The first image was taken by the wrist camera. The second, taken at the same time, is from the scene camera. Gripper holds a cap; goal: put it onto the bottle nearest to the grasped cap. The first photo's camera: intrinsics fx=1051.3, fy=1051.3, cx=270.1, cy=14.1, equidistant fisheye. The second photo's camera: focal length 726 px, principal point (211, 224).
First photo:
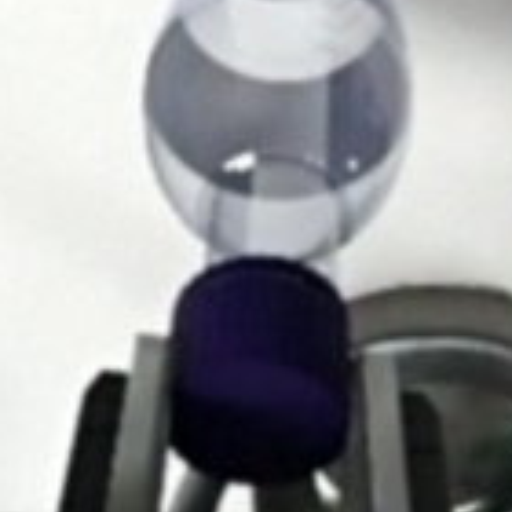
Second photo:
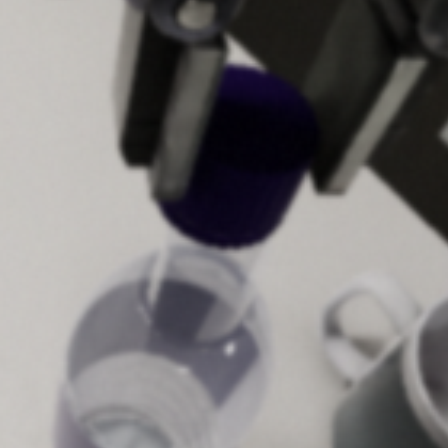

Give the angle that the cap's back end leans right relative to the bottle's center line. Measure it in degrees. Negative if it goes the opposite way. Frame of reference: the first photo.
0.6
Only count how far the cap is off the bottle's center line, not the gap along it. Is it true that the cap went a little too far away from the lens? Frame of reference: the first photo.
No
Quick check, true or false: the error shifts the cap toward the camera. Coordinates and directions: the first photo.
True
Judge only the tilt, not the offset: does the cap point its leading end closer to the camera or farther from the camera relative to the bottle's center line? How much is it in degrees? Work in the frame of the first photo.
farther, 0.8°
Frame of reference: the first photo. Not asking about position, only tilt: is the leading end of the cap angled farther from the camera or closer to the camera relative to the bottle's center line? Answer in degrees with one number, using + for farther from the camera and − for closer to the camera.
0.8
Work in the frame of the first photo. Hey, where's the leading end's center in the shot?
(260, 319)
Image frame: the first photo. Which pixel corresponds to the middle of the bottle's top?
(273, 218)
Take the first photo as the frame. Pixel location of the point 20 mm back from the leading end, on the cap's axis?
(257, 407)
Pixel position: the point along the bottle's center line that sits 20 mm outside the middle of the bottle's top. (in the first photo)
(270, 287)
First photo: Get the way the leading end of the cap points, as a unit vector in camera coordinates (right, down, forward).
[0.02, -0.45, 0.89]
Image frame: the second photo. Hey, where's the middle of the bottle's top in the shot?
(198, 293)
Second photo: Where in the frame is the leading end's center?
(219, 194)
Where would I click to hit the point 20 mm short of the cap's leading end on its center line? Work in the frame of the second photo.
(243, 132)
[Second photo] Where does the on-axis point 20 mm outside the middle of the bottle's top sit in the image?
(216, 250)
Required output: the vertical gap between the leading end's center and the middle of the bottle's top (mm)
34 mm
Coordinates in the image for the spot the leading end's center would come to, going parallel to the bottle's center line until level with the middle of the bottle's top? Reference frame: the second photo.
(188, 274)
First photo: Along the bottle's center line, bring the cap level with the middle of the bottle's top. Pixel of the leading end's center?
(266, 196)
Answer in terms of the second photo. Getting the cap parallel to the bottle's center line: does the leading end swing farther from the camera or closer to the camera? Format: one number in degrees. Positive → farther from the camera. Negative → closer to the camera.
1.0
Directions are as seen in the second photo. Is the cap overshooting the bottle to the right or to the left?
left
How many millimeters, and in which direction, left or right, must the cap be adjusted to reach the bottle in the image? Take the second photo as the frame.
4 mm, right
